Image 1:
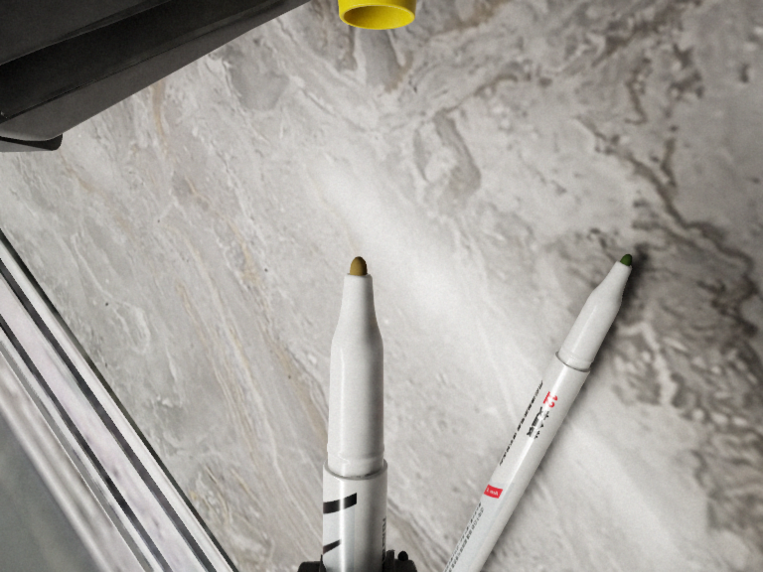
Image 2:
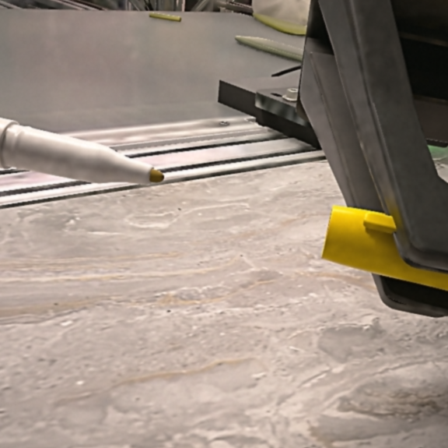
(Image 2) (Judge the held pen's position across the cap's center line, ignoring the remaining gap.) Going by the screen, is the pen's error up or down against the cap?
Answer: The error is up on the screen.
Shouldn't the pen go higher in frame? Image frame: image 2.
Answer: No
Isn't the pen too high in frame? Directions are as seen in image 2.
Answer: Yes
